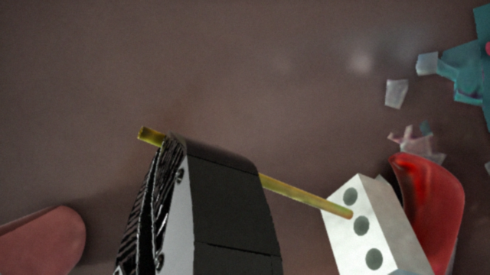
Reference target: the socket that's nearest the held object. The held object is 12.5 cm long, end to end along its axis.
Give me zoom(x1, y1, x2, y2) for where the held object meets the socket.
zoom(310, 160, 410, 260)
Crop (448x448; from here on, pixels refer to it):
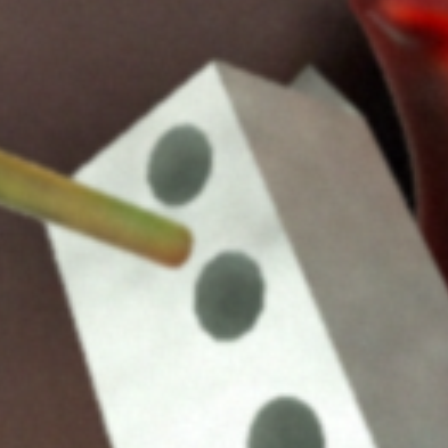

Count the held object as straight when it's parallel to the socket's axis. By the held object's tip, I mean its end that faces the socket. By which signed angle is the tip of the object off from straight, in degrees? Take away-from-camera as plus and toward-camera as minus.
-2°

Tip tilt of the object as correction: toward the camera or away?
As correction, the tip should be tilted 2° away from the camera.
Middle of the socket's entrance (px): (228, 295)
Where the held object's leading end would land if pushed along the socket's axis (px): (222, 261)
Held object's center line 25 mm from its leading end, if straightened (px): (30, 200)
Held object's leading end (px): (176, 246)
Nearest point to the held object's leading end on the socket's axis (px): (181, 281)
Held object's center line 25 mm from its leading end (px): (28, 187)
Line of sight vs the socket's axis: 43°

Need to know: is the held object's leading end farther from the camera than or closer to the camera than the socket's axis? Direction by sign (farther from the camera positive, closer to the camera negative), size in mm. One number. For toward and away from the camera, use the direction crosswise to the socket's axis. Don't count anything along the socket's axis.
2.4

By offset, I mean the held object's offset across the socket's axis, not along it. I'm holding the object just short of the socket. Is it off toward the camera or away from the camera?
It's off away from the camera.
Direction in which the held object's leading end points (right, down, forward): [0.84, 0.37, 0.40]
